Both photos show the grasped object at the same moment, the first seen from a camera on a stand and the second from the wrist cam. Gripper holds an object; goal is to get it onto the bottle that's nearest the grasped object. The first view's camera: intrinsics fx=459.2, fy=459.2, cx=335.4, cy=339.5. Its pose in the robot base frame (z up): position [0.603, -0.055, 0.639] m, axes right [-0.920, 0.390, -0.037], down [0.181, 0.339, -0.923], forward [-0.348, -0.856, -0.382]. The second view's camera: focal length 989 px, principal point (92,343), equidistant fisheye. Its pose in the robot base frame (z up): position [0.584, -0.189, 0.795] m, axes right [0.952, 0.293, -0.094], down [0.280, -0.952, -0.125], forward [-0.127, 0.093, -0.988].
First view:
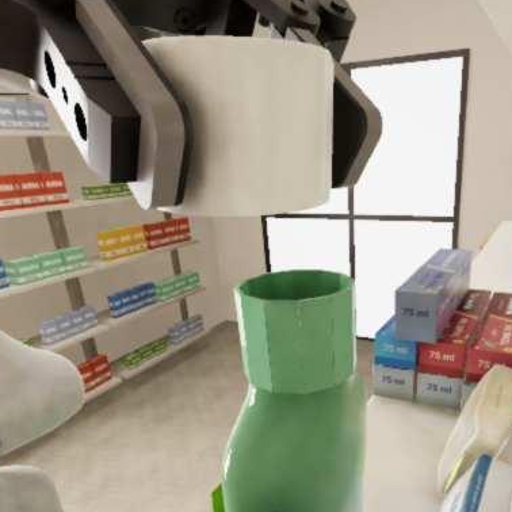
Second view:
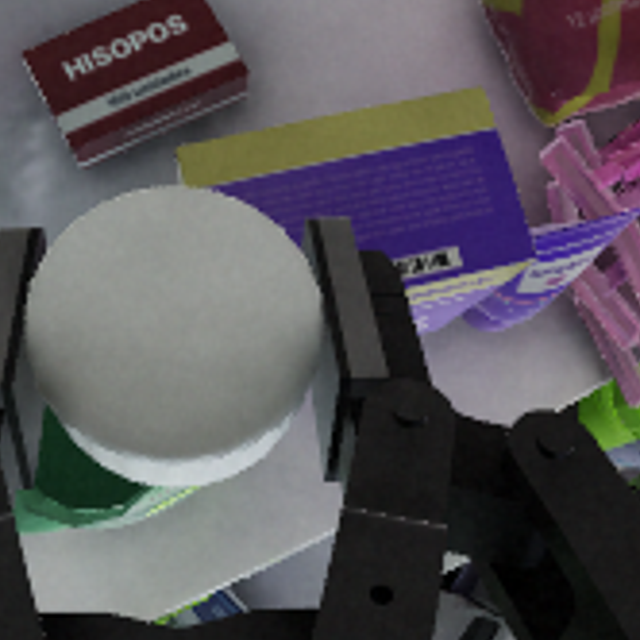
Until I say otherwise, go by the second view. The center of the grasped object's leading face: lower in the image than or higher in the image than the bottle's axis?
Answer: Higher
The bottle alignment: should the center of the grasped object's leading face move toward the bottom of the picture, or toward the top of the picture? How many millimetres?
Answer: Down, 10 mm
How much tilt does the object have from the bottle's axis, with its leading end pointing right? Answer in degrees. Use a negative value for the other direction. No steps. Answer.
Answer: 0
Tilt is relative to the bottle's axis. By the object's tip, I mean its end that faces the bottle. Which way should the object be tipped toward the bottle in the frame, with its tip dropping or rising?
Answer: rising
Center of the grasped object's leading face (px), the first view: (245,200)
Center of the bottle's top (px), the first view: (294,283)
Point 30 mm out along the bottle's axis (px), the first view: (287,182)
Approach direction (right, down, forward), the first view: [0.04, 0.92, 0.38]
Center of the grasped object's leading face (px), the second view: (176,366)
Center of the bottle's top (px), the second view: (77,433)
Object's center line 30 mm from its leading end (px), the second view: (176,326)
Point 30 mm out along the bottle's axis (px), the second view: (57,427)
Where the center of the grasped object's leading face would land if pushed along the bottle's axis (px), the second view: (178,381)
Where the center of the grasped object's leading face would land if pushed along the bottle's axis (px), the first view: (256,305)
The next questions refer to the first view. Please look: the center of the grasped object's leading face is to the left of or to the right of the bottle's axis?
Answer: Left
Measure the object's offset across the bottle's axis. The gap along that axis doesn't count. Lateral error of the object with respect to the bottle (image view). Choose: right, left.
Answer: Left
